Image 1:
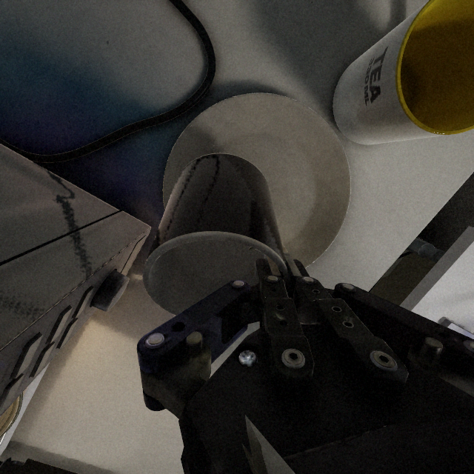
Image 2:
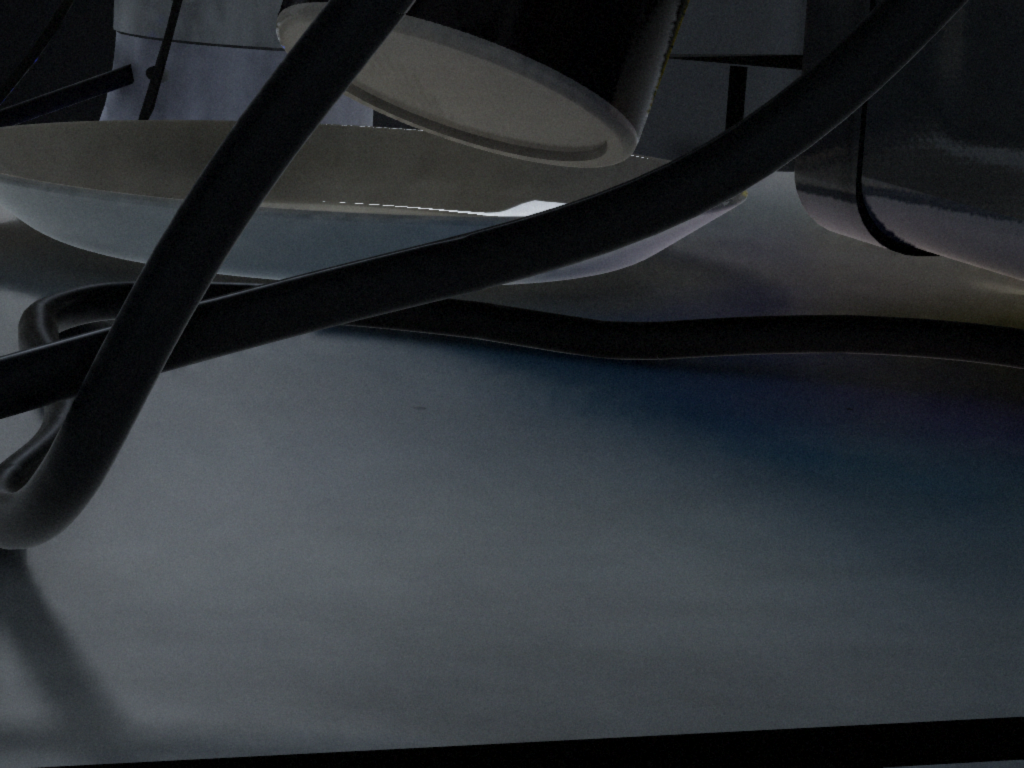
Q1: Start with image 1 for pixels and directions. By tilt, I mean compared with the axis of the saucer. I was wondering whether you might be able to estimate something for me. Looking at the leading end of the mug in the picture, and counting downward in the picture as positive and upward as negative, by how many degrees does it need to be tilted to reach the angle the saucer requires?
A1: +25°

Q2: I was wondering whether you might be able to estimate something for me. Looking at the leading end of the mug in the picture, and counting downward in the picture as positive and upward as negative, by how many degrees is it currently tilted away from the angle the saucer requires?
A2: -25°

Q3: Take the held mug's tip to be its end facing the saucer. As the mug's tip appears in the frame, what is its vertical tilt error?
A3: Tip tilted up

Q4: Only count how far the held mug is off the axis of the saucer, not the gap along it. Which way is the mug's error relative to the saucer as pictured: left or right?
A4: Left

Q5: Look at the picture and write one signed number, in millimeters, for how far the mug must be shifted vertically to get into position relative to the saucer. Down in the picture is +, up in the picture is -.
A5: +4.8 mm

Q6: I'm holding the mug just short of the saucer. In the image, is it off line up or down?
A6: up
